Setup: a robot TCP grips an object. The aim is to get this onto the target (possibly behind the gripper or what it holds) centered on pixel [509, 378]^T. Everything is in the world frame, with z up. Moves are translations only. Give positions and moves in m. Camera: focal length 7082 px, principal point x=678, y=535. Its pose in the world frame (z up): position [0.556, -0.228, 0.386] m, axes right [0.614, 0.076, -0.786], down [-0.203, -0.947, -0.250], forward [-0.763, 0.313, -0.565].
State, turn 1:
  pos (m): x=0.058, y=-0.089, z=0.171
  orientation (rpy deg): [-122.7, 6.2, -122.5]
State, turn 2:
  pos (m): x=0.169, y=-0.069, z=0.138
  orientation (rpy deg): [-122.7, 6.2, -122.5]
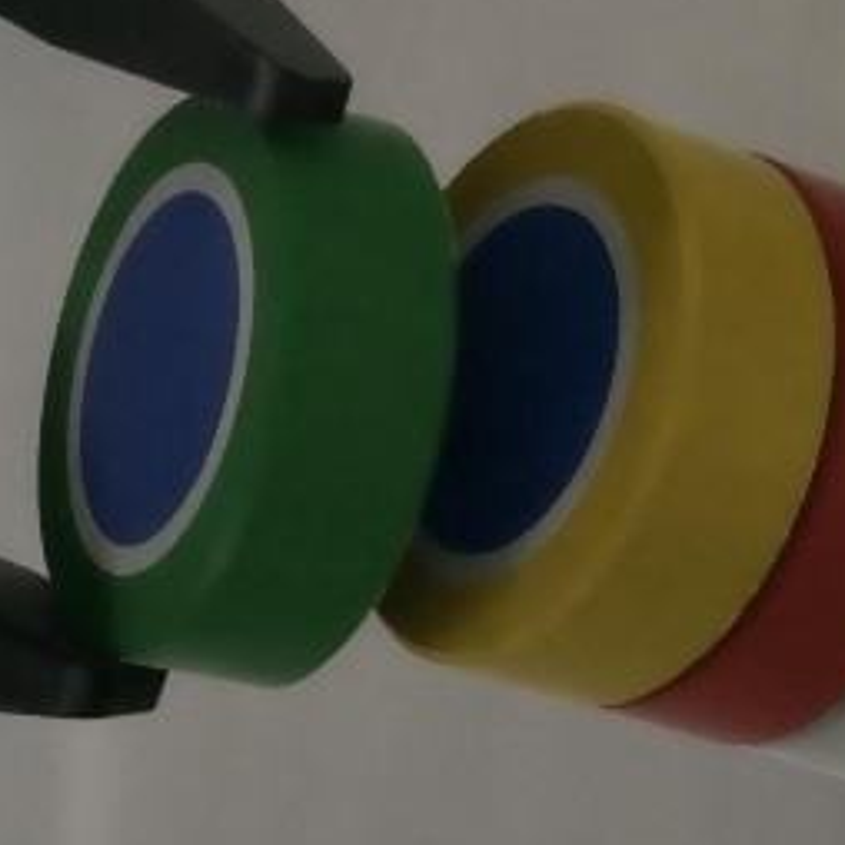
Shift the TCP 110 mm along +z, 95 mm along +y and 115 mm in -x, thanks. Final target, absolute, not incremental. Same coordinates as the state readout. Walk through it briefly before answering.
Now at x=0.169, y=-0.069, z=0.138
Move by x=-0.115, y=0.095, z=0.110
x: 0.169 - 0.115 = 0.054
y: -0.069 + 0.095 = 0.026
z: 0.138 + 0.110 = 0.248
So: x=0.054, y=0.026, z=0.248
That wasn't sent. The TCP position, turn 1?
x=0.058, y=-0.089, z=0.171
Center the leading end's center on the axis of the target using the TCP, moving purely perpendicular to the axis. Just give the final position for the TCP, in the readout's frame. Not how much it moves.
x=0.182, y=-0.068, z=0.138
